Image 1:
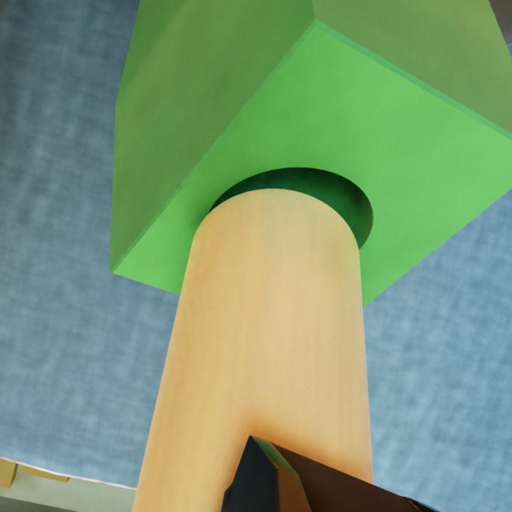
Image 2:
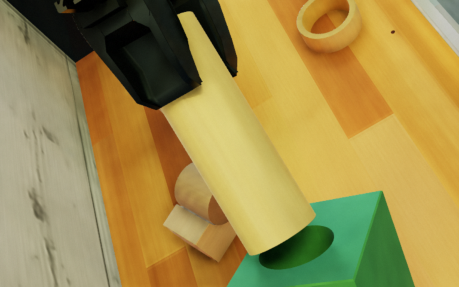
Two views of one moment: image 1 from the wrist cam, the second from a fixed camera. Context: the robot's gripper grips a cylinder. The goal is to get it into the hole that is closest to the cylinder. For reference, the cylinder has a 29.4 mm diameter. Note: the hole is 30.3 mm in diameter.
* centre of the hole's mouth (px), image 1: (288, 228)
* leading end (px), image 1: (274, 262)
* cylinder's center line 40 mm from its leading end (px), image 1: (261, 429)
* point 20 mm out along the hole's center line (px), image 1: (300, 320)
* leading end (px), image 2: (282, 234)
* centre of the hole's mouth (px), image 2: (295, 246)
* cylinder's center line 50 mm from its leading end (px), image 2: (213, 121)
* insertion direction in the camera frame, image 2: [0.36, 0.89, 0.27]
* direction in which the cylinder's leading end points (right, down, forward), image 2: [0.52, 0.85, 0.00]
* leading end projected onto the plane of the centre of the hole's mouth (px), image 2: (288, 250)
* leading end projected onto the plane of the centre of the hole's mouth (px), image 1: (271, 231)

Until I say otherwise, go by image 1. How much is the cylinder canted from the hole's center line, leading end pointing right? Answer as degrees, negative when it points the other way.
6

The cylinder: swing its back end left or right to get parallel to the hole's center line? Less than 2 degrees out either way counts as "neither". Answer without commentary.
right

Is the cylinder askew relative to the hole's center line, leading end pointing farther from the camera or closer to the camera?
farther

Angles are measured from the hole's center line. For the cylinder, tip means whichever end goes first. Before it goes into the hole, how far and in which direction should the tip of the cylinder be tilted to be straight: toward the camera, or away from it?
17° toward the camera

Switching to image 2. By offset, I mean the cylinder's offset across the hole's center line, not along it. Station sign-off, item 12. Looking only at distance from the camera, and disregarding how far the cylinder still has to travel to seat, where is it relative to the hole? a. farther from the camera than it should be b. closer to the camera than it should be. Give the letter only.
b

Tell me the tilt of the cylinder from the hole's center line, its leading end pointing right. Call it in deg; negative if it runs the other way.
10
